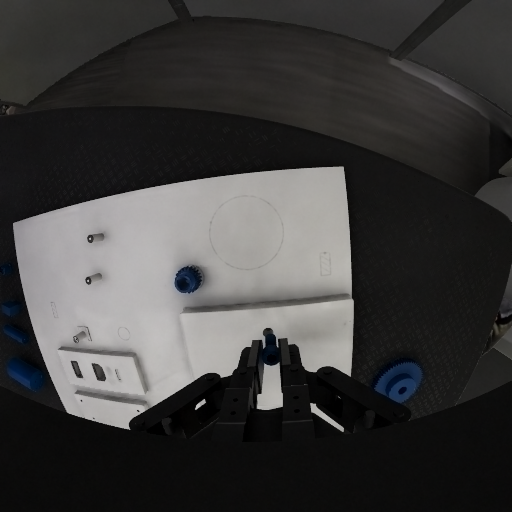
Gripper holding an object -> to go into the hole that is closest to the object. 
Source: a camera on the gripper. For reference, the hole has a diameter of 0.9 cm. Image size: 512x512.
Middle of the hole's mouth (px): (268, 332)
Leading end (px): (270, 337)
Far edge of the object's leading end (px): (270, 342)
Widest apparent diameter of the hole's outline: 11 px
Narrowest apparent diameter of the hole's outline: 9 px
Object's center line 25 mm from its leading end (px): (271, 355)
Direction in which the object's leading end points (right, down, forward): [0.03, -0.22, 0.97]
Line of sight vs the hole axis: 25.3 degrees
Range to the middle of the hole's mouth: 22.4 cm
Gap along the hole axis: 17.8 mm
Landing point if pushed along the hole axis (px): (270, 328)

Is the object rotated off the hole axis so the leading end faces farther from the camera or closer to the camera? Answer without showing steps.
Closer

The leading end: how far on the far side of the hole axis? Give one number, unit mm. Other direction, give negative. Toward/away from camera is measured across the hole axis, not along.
-4.1
